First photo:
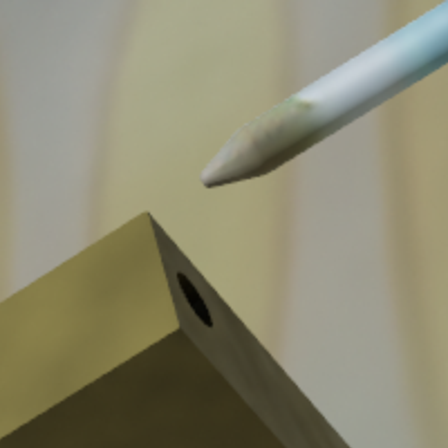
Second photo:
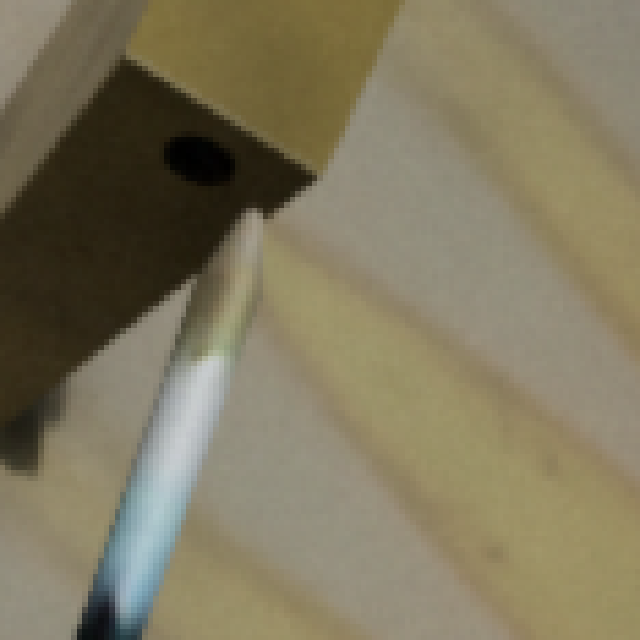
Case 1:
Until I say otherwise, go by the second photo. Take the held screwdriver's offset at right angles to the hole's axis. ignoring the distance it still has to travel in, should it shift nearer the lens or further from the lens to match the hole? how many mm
further from the lens, 8.0 mm

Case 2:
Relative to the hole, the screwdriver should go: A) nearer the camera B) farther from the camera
B

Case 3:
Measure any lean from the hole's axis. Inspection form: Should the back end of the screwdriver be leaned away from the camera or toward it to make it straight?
The back end should be leaned 9° toward the camera.

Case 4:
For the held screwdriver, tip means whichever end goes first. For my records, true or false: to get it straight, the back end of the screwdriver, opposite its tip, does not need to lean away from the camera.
True

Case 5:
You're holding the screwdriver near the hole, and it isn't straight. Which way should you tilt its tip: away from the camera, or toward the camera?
away

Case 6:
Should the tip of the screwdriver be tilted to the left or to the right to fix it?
The tip should be tilted to the right.

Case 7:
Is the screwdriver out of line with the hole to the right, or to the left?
right

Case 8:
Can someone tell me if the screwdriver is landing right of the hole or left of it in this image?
It's landing right of it.
